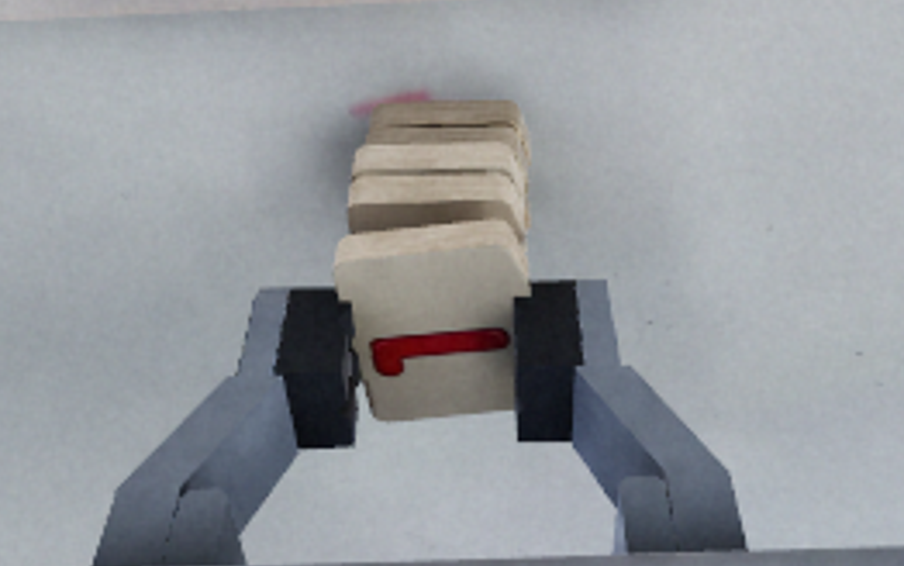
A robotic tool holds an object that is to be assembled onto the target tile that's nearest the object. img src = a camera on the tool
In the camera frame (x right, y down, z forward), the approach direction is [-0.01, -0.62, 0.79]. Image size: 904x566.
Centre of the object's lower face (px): [444, 310]
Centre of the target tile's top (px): [440, 274]
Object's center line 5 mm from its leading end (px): [444, 335]
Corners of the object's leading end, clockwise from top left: [333, 235], [521, 215], [544, 378], [376, 395]
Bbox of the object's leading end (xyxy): [333, 215, 544, 395]
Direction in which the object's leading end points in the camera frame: [-0.02, -0.50, 0.86]
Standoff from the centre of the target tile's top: 9.8 mm
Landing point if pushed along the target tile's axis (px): [446, 260]
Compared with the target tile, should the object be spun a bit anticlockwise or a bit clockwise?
clockwise
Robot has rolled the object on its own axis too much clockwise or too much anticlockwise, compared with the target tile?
anticlockwise
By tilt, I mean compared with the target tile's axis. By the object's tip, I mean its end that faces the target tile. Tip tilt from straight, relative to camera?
8° away from the camera.
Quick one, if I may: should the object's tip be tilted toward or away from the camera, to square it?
Toward
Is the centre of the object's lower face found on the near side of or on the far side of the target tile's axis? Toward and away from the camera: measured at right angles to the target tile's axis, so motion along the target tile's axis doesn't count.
Near side
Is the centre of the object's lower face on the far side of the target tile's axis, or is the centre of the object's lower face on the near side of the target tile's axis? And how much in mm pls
Near side, 3.6 mm
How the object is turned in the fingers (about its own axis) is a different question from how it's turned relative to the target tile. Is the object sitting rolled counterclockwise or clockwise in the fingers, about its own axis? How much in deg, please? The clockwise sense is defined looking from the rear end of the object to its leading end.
Counterclockwise, 6°
